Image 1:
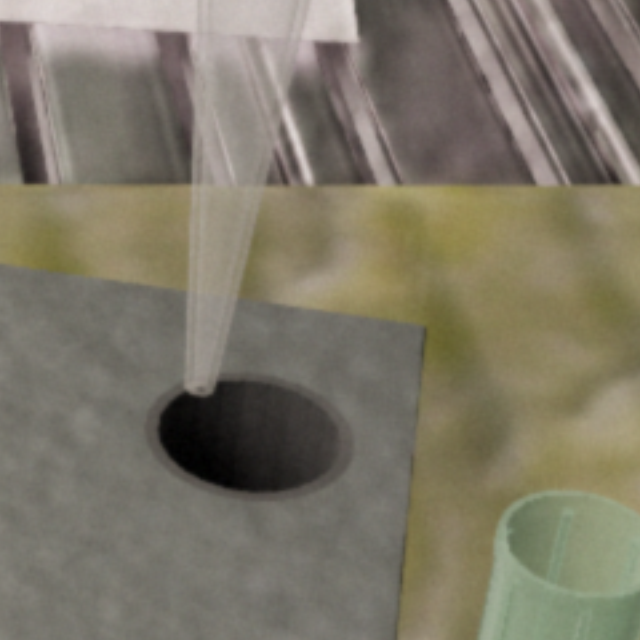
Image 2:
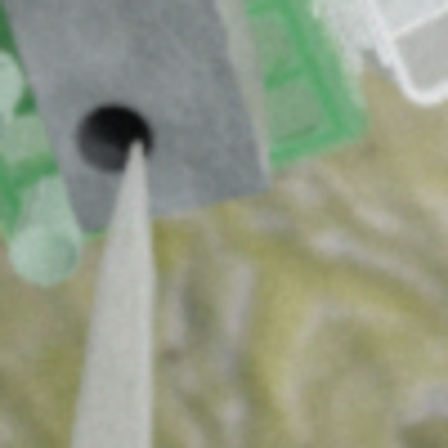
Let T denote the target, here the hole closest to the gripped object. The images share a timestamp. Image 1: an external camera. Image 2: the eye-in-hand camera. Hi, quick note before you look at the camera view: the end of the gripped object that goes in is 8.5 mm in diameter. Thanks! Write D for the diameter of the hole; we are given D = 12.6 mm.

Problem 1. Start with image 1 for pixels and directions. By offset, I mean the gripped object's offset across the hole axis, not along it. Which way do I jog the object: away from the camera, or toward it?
toward
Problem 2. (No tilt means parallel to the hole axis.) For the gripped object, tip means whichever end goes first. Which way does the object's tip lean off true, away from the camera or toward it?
Toward
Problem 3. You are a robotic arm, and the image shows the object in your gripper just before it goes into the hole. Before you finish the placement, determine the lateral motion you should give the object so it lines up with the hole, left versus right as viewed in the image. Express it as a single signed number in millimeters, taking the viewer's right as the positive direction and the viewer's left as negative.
+3.8 mm
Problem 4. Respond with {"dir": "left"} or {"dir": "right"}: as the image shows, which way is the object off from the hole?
{"dir": "left"}
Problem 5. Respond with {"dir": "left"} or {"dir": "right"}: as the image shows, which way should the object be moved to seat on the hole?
{"dir": "right"}
